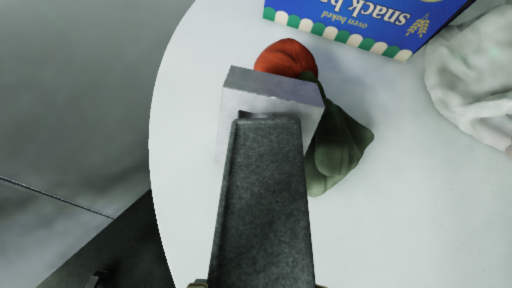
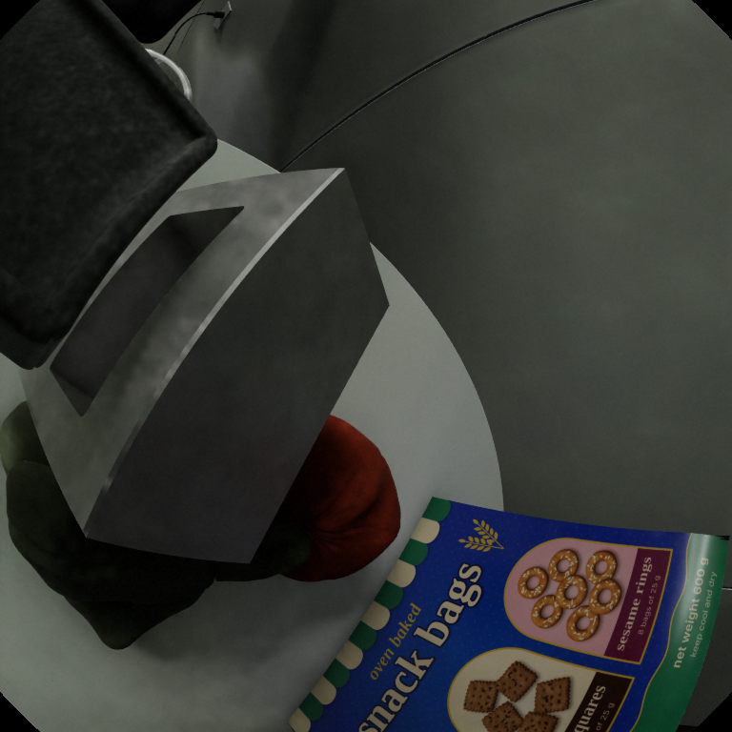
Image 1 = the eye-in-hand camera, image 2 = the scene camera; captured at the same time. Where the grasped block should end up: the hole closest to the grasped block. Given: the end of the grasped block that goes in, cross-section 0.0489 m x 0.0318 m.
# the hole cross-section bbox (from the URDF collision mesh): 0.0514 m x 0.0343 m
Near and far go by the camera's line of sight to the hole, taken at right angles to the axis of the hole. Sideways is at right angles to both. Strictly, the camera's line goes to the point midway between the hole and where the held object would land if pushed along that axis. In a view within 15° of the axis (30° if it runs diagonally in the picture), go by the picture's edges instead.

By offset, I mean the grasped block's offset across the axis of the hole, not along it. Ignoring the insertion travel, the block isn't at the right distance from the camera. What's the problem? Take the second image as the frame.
It's too close to the camera.
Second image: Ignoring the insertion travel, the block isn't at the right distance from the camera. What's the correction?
Move it farther from the camera.
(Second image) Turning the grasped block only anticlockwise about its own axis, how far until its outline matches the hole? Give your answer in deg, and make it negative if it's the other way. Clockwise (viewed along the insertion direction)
-15.8
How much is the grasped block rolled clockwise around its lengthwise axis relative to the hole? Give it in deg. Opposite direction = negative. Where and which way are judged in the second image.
-15.8
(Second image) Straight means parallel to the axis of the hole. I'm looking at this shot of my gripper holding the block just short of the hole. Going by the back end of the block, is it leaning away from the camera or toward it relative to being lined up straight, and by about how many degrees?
Away from the camera, 12.4°
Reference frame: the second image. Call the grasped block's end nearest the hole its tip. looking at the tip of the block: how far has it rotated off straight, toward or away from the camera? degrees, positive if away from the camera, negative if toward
-12.4°
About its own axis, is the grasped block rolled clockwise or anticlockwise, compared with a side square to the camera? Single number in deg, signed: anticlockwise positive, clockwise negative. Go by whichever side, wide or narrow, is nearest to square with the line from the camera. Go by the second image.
28.1
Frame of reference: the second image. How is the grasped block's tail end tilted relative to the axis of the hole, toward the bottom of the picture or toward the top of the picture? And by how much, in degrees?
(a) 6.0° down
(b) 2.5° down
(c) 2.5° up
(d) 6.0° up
a
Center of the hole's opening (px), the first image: (266, 133)
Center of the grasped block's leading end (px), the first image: (267, 131)
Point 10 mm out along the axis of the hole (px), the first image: (265, 141)
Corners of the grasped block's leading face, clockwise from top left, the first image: (234, 117), (298, 115), (296, 143), (240, 144)
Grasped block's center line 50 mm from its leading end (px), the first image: (265, 191)
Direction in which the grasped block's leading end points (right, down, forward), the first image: [0.05, -0.79, 0.62]
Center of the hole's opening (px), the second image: (129, 289)
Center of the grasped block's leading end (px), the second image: (117, 254)
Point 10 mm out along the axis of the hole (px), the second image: (100, 258)
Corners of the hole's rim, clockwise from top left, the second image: (169, 214), (246, 205), (81, 421), (48, 367)
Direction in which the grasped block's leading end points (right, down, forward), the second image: [0.47, 0.52, 0.72]
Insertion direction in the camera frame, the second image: [0.25, 0.52, 0.82]
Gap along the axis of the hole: 10 mm
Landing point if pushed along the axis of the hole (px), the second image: (149, 290)
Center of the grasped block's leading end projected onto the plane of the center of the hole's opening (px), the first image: (267, 124)
